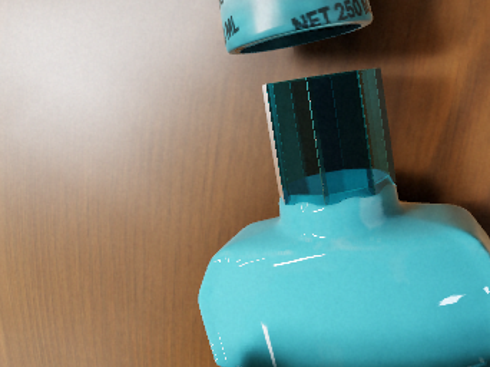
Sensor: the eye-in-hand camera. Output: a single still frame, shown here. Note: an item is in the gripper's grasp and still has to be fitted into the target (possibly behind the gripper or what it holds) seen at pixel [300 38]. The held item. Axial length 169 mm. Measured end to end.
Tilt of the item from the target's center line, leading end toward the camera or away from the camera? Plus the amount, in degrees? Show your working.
If it were straight, the item would be seen about 89° from end-on
It's seen about 89° from end-on
Its rear end leans 89 - 89 = 0°
=> 0 deg
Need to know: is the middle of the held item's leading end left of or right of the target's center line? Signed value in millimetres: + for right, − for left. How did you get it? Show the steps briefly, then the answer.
Leading end at [319, 76], target at [300, 38]
Gap along the axis ≈ 9.0 mm
Pushed straight in, it lands at [311, 37]
Its miss has a component of 10.7 px right
Scale that way ≈ 4.49 px/mm
Offset = 10.7 / 4.49 = 2.4 mm
=> 2.4
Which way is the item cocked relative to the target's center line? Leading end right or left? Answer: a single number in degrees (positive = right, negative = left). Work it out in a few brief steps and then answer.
Leading end at [319, 76]
50 mm back along its center line: [351, 282]
If it were straight, that would be at [365, 278]
The difference has a component of 14.6 px left
At about 4.12 px/mm, that's 14.6 / 4.12 = 3.5 mm
Its rear end leans asin(3.5 / 50) = 4° that way, so its leading end points right
=> 4
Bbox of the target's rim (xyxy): [239, 23, 361, 52]
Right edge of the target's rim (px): [361, 25]
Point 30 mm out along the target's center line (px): [329, 170]
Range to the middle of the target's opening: 10.0 cm
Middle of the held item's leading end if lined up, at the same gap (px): [309, 78]
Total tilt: 4 deg
